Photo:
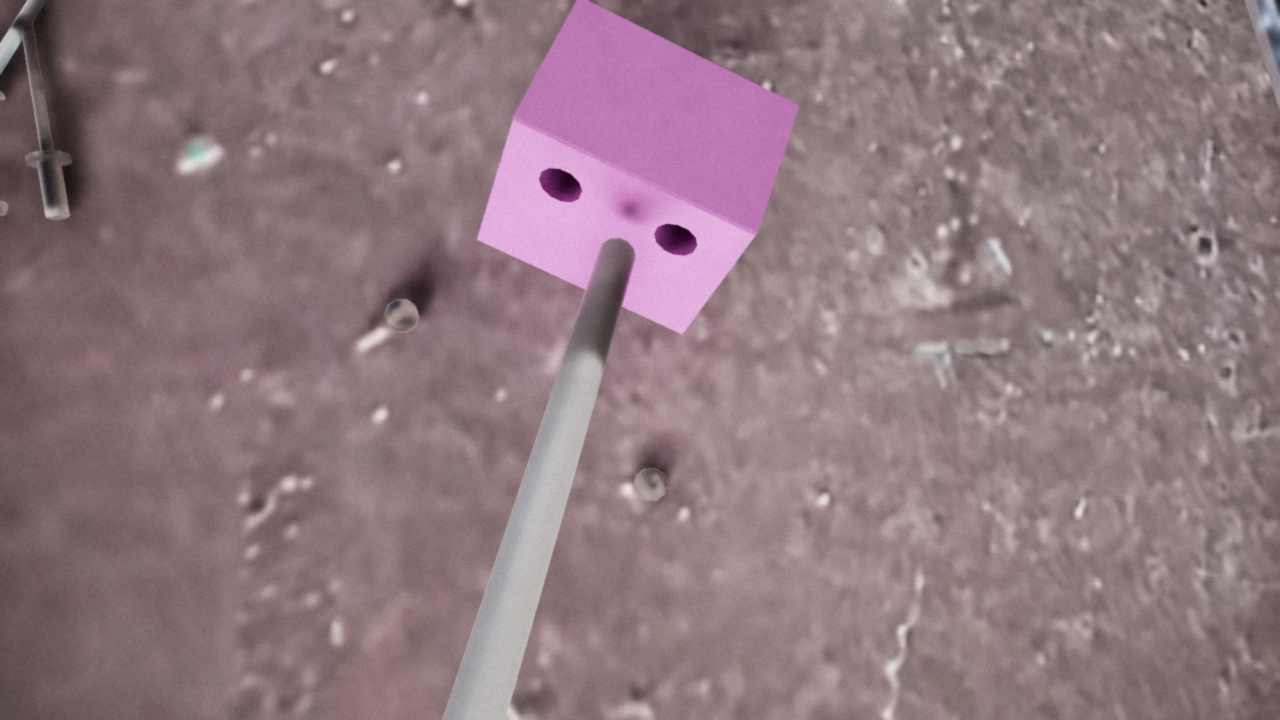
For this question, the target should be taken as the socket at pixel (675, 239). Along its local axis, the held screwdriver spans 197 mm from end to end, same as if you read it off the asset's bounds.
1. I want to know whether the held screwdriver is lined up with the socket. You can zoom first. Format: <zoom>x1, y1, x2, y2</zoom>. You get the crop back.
<zoom>450, 170, 760, 480</zoom>
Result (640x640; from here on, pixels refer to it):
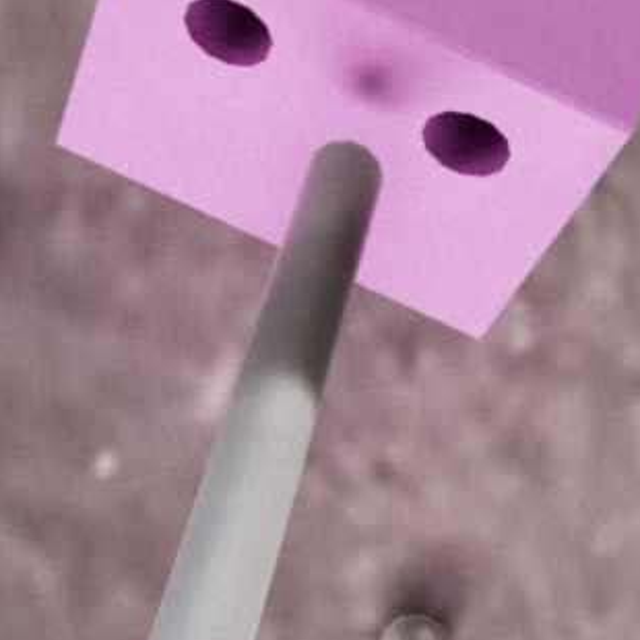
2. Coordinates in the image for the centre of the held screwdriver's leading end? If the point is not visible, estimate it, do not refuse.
(349, 159)
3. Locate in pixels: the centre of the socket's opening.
(465, 144)
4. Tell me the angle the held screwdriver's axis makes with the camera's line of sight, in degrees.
42.3°
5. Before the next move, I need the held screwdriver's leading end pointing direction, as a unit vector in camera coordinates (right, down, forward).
[0.18, -0.72, 0.67]
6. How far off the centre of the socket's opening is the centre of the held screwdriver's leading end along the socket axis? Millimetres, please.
6 mm
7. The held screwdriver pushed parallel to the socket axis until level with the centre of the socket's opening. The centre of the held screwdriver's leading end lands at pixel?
(377, 93)
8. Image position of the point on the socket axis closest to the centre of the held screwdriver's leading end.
(440, 211)
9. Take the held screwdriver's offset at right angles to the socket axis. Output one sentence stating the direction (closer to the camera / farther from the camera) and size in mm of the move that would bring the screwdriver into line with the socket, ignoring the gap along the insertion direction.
Move it 2 mm farther from the camera.
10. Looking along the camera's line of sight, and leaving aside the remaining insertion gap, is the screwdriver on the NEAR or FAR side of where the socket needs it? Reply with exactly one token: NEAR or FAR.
NEAR
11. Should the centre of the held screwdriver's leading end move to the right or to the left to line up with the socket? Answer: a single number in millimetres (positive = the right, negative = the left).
7
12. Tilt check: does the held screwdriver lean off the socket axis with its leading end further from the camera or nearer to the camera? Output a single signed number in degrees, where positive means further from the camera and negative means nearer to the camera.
11.1
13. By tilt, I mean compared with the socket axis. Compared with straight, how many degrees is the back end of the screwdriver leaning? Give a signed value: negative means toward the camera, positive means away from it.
-11.1°
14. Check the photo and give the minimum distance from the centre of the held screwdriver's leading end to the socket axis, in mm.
7 mm
